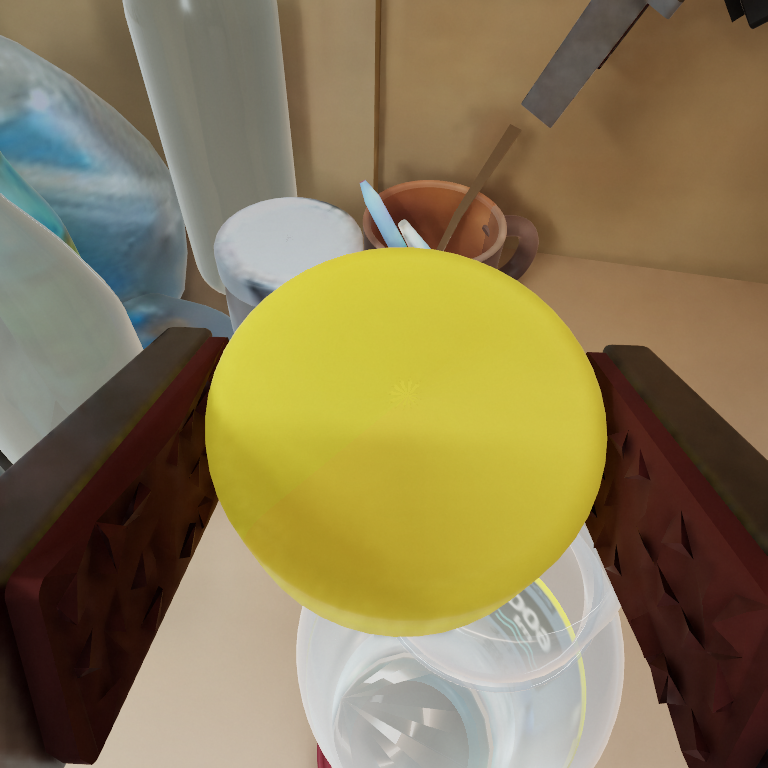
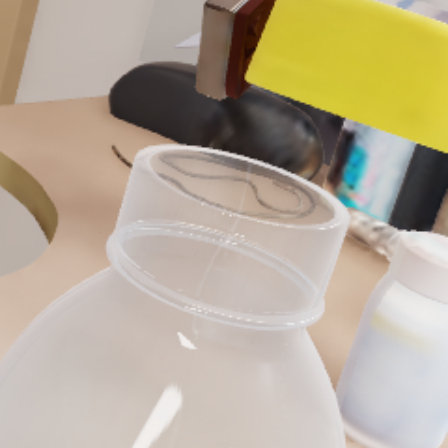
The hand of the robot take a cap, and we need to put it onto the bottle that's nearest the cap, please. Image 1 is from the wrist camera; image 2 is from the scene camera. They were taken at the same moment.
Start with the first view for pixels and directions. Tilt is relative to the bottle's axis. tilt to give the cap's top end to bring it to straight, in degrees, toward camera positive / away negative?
-11.2°
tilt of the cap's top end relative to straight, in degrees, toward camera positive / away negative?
+11.2°
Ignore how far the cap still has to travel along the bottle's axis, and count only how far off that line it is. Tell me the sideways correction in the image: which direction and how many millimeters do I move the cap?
Right, 15 mm
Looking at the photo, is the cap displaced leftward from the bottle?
Yes
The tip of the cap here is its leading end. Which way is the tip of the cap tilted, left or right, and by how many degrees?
Left, 2.8 degrees
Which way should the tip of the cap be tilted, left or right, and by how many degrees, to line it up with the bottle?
Right, 2.8 degrees
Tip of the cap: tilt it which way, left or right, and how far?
2.8° to the right
